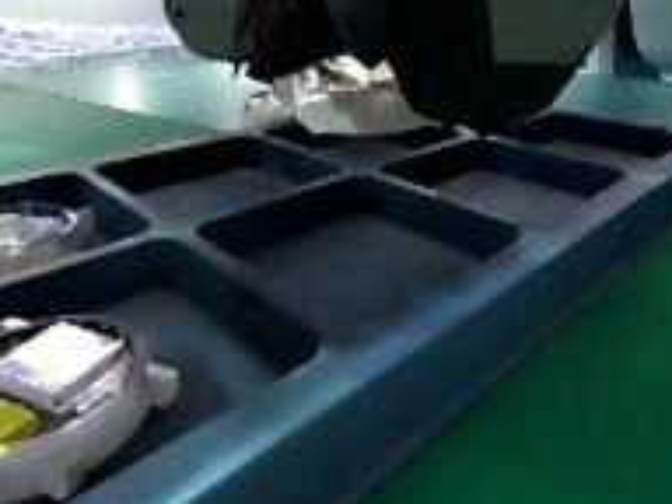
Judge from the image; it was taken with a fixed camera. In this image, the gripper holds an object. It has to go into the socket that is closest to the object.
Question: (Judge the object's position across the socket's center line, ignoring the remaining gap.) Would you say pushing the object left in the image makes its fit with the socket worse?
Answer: No
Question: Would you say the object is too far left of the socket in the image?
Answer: No
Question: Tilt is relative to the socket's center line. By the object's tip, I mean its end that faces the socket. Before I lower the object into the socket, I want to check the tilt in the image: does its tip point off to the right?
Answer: Yes
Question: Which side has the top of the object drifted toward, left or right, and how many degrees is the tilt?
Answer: Left, 7°
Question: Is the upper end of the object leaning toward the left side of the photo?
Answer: Yes
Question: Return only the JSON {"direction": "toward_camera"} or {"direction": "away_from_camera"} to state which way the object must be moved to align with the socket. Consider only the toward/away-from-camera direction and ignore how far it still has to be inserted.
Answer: {"direction": "away_from_camera"}
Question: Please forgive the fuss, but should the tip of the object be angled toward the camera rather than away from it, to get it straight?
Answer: Yes
